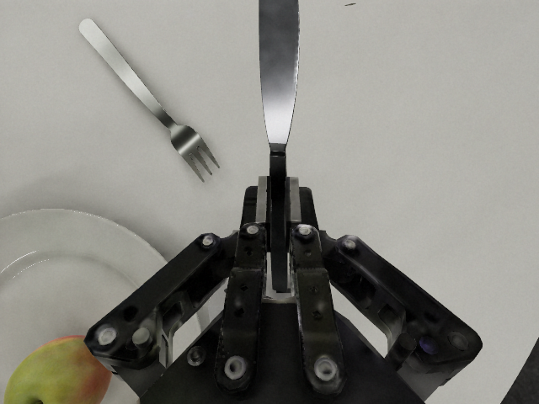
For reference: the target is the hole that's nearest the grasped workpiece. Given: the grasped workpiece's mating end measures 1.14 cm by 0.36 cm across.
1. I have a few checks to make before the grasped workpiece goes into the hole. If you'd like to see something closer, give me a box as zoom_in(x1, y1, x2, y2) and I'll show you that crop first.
zoom_in(240, 220, 340, 320)
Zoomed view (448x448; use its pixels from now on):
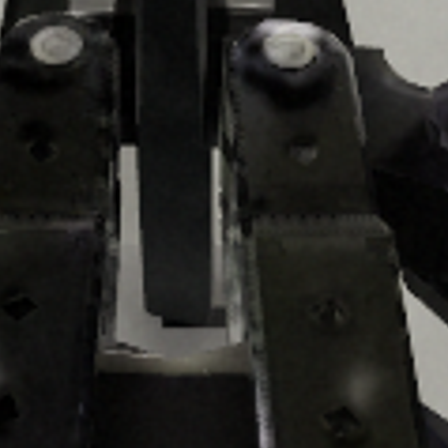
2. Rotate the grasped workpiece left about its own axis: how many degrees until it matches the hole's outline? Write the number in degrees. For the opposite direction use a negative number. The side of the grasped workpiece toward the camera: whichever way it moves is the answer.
-12
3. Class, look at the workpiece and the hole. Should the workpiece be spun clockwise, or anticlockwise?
anticlockwise
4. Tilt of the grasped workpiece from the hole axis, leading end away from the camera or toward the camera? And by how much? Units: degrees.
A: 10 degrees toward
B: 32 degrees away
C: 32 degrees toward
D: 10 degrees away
D
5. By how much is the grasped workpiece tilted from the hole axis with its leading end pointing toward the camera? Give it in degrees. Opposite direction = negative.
-10
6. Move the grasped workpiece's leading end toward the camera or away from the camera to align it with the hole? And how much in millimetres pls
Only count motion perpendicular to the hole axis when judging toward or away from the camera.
Toward, 1 mm
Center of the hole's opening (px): x=202, y=317
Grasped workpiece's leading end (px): x=178, y=312
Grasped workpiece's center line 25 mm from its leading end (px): x=177, y=206
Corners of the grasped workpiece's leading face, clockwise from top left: x=148, y=299, x=213, y=310, x=209, y=326, x=143, y=314
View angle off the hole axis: 49 degrees
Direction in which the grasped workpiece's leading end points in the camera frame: [0.03, 0.82, 0.57]
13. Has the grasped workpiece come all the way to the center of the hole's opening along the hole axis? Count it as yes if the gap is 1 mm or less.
Yes
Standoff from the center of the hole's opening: 0 mm
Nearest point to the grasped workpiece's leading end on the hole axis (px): x=202, y=315
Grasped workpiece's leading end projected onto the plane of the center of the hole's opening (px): x=178, y=315
